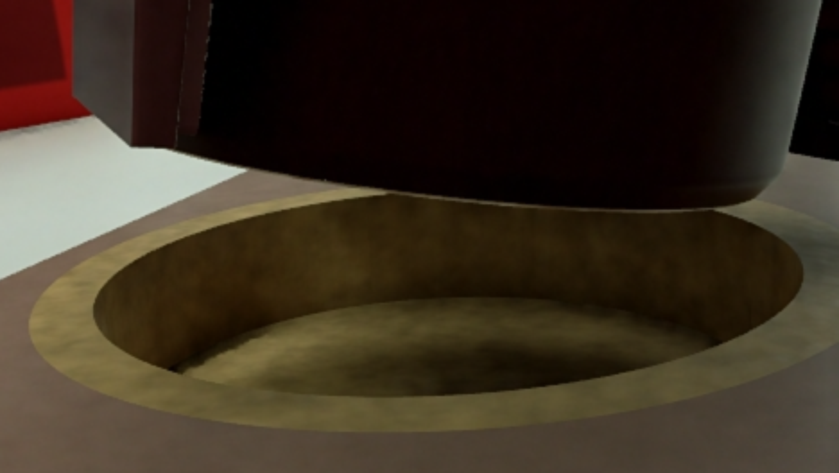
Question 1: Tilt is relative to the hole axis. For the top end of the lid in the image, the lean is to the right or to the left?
right

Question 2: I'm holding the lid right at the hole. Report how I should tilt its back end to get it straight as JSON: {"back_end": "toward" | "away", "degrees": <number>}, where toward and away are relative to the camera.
{"back_end": "toward", "degrees": 4}
